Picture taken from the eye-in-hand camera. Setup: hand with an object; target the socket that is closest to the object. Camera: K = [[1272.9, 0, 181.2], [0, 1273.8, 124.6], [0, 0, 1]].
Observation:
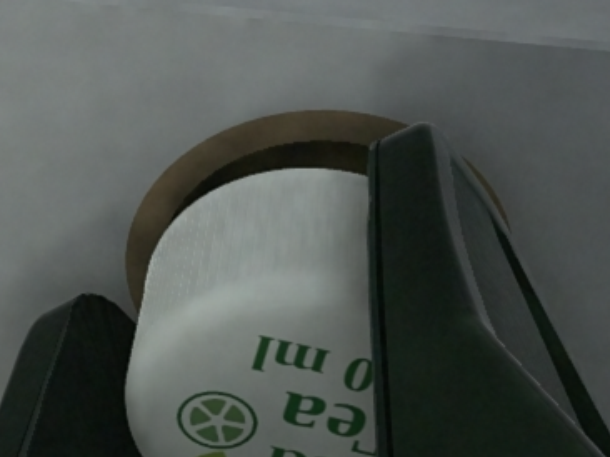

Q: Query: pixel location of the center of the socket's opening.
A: (317, 271)

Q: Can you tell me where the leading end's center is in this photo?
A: (313, 305)

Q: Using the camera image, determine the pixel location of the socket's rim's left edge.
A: (160, 278)

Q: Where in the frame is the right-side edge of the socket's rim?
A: (478, 264)

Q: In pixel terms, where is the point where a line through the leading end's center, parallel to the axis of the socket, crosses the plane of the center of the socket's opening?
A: (309, 233)

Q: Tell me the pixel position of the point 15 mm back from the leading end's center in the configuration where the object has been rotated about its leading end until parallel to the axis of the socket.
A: (319, 430)

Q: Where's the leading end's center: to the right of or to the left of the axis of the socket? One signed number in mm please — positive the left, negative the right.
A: 0.6

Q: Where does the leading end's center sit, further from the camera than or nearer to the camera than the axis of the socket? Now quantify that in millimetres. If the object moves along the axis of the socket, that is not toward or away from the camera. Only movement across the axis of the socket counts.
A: Nearer, 4.8 mm

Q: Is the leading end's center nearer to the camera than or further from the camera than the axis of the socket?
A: Nearer

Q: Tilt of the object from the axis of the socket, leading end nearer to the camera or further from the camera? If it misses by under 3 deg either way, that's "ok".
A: ok

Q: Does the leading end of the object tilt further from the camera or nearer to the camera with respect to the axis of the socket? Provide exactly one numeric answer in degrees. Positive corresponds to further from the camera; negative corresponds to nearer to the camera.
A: 1

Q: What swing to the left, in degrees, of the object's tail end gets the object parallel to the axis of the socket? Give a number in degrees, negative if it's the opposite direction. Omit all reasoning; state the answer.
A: -4

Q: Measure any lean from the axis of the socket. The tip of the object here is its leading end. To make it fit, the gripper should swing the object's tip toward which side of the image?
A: Left
